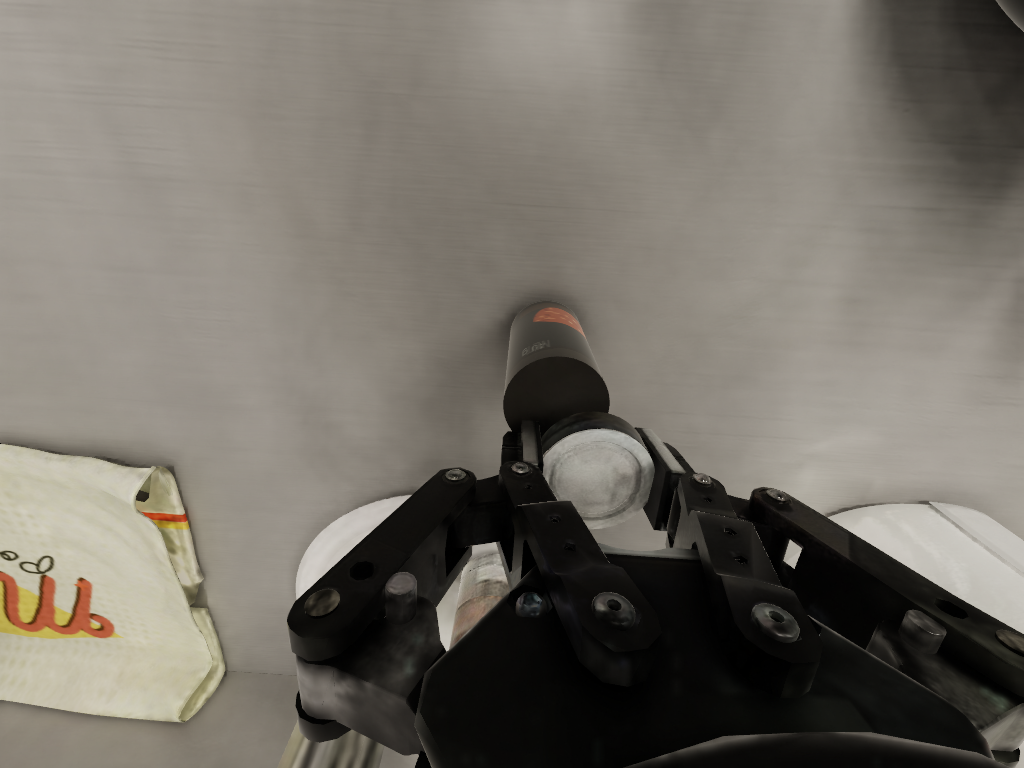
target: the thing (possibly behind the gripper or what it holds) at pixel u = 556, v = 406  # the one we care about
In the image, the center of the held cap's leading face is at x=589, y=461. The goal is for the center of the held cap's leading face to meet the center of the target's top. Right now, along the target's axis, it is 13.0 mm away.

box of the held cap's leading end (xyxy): [534, 411, 645, 505]
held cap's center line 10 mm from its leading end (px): x=593, y=477
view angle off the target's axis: 28°
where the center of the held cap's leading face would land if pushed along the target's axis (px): x=584, y=441
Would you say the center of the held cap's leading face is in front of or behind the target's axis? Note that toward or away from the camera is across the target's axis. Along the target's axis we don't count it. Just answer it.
behind
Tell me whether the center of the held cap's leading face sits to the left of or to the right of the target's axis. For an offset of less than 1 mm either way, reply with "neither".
right
